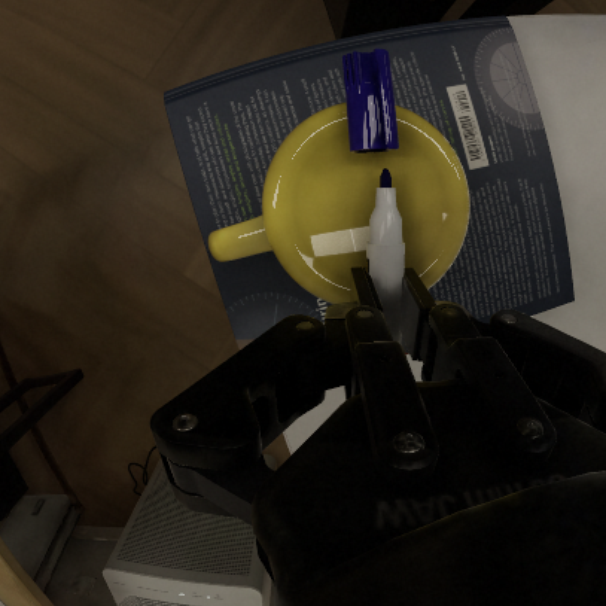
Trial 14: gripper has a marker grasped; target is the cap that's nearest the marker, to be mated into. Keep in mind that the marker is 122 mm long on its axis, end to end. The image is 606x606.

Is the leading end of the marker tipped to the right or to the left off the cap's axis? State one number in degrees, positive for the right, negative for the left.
3

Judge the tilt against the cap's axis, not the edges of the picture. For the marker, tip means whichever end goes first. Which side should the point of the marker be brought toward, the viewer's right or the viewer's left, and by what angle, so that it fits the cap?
The viewer's left, 3°

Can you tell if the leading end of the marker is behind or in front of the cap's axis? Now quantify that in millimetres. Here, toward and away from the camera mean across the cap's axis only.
Unclear from this view: probably between 13.0 mm in front and 15.0 mm behind. I'd look again from closer, or from another side.
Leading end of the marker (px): [385, 168]
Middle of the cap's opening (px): [370, 151]
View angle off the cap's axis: 85 deg
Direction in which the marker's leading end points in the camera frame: [-0.02, -0.97, -0.25]
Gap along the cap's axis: 6.7 mm
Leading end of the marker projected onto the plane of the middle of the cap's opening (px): [384, 150]
